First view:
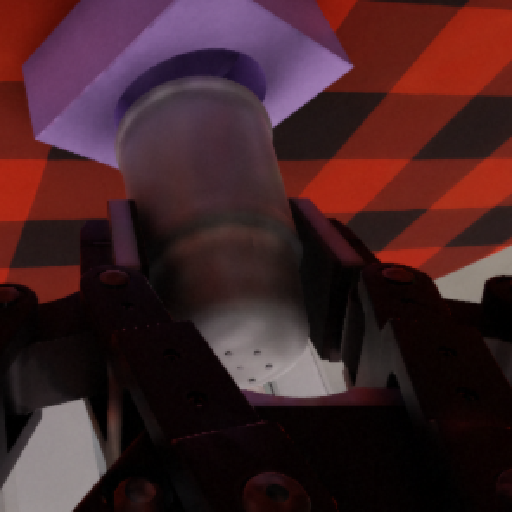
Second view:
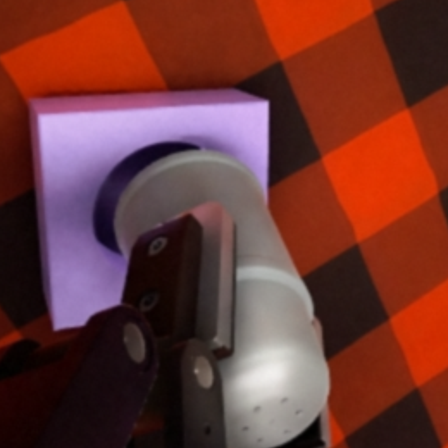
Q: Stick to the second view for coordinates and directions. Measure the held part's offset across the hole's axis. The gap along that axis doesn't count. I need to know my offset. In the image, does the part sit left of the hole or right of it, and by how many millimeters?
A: Right of it, 4.3 mm
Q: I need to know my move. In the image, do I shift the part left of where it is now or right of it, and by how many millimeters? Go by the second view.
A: Left of it, 4.3 mm
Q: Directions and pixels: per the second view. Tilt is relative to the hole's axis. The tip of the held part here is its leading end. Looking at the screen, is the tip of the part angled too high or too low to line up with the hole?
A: Too high
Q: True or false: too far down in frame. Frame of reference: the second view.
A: False
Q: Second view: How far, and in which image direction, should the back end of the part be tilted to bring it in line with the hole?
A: 5° to the right
